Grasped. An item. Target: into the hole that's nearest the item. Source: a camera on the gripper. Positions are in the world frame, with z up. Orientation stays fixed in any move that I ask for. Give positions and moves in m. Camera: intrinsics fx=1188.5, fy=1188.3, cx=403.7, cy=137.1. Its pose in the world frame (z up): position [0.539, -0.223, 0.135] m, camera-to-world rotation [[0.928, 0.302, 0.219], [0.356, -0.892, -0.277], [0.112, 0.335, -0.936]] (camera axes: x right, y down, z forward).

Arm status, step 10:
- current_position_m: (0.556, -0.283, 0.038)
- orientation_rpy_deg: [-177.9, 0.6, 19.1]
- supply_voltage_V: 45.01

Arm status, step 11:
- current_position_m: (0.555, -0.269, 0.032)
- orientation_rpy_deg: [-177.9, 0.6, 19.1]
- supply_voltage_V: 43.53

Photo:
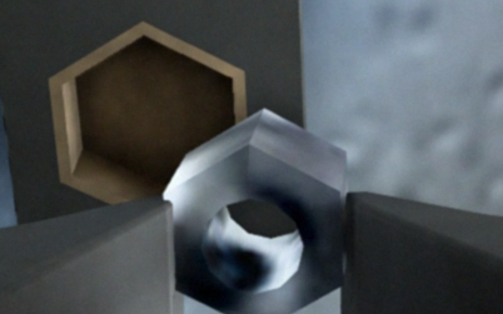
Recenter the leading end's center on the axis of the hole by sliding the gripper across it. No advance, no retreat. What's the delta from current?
(-0.012, 0.000, 0.000)
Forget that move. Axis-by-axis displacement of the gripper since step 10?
(-0.001, 0.014, -0.006)
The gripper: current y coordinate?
-0.269 m
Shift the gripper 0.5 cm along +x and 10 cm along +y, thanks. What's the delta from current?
(0.005, 0.100, 0.000)
